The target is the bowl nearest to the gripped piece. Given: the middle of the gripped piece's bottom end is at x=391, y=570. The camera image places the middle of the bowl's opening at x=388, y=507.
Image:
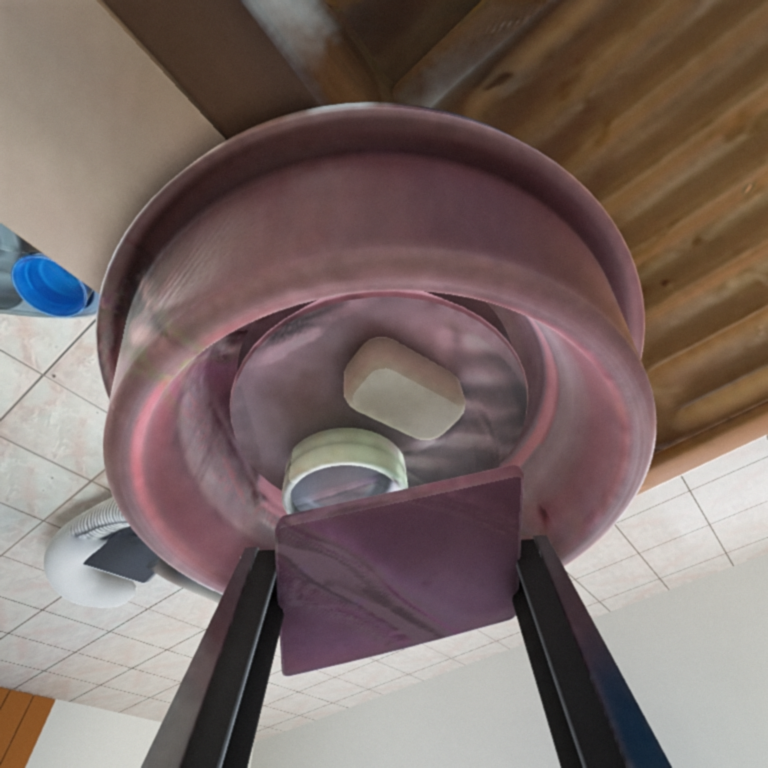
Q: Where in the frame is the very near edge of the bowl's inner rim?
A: x=370, y=291

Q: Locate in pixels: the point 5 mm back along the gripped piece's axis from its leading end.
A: x=391, y=583

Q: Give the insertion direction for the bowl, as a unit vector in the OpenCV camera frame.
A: [-0.07, -0.61, 0.79]

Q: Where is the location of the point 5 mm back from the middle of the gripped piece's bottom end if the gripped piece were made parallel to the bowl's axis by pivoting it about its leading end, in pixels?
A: x=392, y=585

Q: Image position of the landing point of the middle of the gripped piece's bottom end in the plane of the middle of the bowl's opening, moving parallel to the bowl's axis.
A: x=388, y=543

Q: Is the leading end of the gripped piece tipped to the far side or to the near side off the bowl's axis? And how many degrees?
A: 11.1 degrees to the far side

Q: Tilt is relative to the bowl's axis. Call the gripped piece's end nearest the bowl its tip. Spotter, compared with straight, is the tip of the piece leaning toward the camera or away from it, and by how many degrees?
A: Away from the camera, 11.1°

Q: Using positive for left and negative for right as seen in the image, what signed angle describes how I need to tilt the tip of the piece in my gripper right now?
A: 2.6°

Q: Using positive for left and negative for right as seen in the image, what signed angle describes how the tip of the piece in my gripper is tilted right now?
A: -2.6°

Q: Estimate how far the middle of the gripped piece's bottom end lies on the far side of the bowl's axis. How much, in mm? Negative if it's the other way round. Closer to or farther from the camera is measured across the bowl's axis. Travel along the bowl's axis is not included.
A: 20

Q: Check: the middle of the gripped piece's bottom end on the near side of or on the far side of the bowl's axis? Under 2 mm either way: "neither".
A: Far side
